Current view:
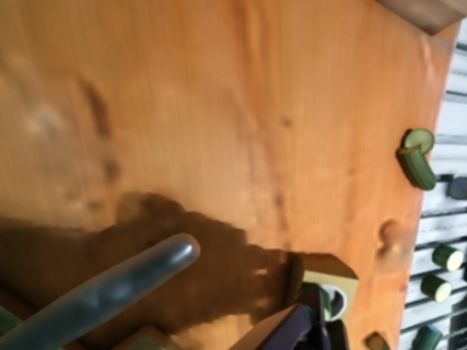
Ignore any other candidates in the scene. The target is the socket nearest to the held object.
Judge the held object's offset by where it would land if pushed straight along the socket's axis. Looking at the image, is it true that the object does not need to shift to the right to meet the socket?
No
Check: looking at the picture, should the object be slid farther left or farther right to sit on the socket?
Farther right
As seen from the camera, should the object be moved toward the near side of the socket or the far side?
far
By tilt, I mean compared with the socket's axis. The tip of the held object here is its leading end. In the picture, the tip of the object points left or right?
right
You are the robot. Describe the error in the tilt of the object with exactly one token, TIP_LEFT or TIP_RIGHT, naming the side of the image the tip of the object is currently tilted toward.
TIP_RIGHT
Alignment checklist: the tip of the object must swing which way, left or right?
left
